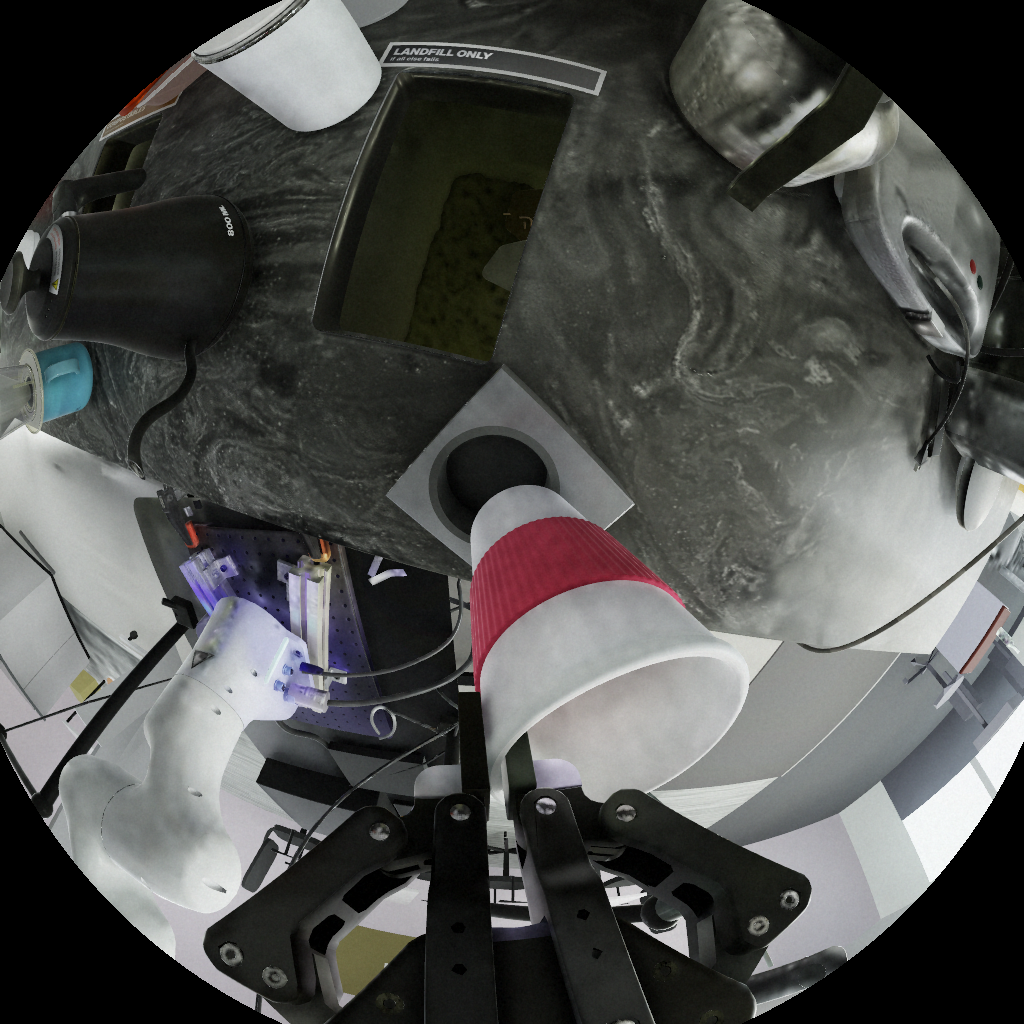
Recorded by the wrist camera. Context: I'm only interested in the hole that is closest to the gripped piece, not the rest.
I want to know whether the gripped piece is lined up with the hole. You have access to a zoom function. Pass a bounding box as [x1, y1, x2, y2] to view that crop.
[390, 310, 870, 790]
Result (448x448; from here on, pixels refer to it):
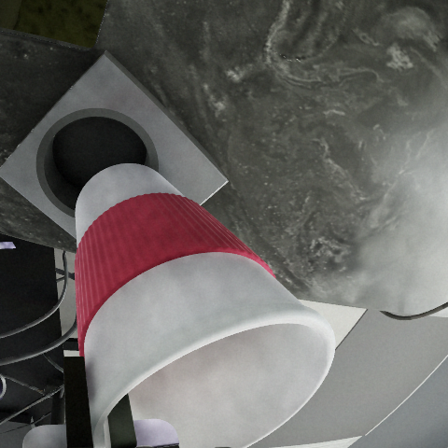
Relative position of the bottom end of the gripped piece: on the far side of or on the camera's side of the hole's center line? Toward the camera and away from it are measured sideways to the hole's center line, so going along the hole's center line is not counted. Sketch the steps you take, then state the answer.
Leading end at (125, 210), hole at (96, 168)
Gap along the axis ≈ 11.3 mm
Pushed straight in, it lands at (124, 202)
Its miss has a component of 32.7 px away from the camera
Scale that way ≈ 1.31 px/mm
Offset = 32.7 / 1.31 = 25.0 mm
Final answer: Far side
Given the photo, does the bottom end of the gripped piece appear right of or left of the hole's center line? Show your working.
Leading end at (125, 210), hole at (96, 168)
Gap along the axis ≈ 11.3 mm
Pushed straight in, it lands at (124, 202)
Its miss has a component of 29.4 px right
Scale that way ≈ 1.44 px/mm
Offset = 29.4 / 1.44 = 20.4 mm
Final answer: Right
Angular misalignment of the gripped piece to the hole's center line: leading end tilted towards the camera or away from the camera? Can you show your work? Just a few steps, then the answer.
Leading end at (125, 210)
50 mm back along its center line: (143, 248)
If it were straight, that would be at (126, 252)
The difference has a component of 3.8 px towards the camera
At about 1.47 px/mm, that's 3.8 / 1.47 = 2.6 mm
Its rear end leans asin(2.6 / 50) = 3° that way, so its leading end points away from the camera
Final answer: Away
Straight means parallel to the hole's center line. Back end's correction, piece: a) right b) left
b
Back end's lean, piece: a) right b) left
a
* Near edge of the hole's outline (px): (98, 116)
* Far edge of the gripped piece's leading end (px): (122, 252)
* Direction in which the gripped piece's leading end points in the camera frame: [-0.18, -0.37, 0.91]
